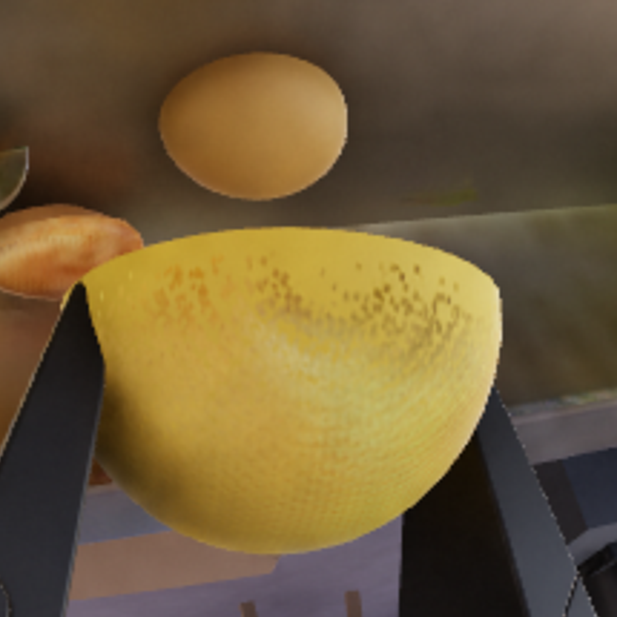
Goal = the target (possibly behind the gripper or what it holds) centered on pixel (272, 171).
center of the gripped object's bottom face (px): (282, 326)
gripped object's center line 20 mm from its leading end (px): (277, 474)
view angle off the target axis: 49 degrees
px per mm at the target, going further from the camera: 4.1
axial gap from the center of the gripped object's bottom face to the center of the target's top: 32 mm
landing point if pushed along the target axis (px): (232, 154)
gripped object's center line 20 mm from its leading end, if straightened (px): (320, 460)
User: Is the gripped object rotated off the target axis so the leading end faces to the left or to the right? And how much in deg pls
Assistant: right, 17 degrees
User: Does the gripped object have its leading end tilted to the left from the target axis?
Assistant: no
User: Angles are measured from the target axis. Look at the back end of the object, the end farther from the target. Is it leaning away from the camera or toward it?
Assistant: Away
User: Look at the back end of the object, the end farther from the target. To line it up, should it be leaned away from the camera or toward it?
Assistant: Toward it
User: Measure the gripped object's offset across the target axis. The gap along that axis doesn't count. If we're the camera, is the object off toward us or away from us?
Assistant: toward us
